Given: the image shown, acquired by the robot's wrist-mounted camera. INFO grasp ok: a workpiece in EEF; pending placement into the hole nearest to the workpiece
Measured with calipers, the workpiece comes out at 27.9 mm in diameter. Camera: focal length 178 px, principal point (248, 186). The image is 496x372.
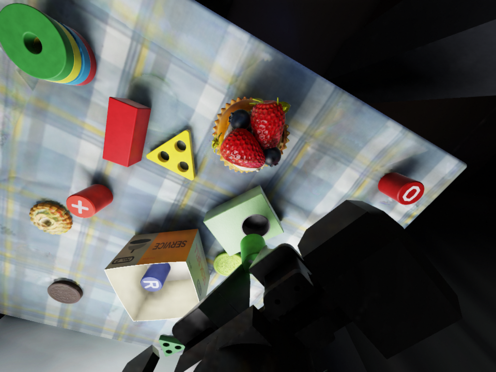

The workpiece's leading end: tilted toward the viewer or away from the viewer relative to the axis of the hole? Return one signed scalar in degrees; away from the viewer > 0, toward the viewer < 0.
1

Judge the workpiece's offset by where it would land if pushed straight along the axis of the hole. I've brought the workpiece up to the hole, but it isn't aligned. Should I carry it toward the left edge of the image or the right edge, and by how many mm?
The right edge, 5.4 mm

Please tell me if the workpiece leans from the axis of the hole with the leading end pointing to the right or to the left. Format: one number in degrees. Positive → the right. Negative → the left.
-4

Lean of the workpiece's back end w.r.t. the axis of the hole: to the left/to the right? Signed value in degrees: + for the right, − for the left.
4

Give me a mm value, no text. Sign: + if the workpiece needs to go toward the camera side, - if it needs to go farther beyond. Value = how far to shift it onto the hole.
10.5

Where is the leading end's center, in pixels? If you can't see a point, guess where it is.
(252, 243)

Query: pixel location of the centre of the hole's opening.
(255, 226)

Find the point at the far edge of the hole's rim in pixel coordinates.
(256, 237)

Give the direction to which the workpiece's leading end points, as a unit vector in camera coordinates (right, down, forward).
[-0.10, -0.37, 0.93]

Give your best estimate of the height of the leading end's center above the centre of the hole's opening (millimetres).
16.0 mm

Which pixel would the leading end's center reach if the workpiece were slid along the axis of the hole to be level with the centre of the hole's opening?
(251, 234)

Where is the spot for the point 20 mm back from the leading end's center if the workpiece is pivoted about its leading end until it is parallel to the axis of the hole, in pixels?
(253, 257)
